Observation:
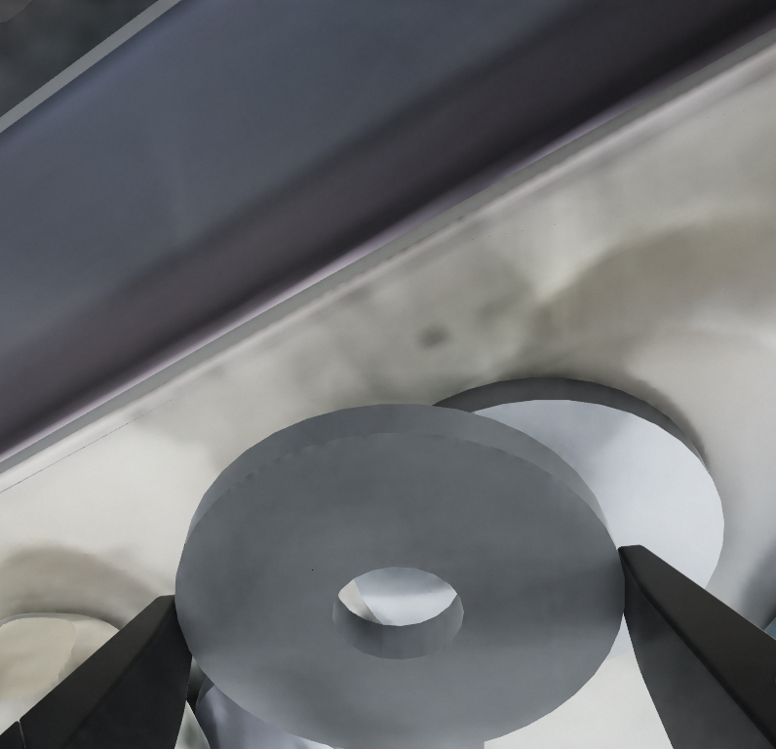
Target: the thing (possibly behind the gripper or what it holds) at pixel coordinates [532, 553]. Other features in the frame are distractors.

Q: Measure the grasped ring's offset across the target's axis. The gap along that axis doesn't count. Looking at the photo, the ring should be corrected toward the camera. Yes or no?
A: No

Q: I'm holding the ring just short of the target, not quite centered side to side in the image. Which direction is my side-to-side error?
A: Leftward.

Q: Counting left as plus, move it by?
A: -25.6 mm
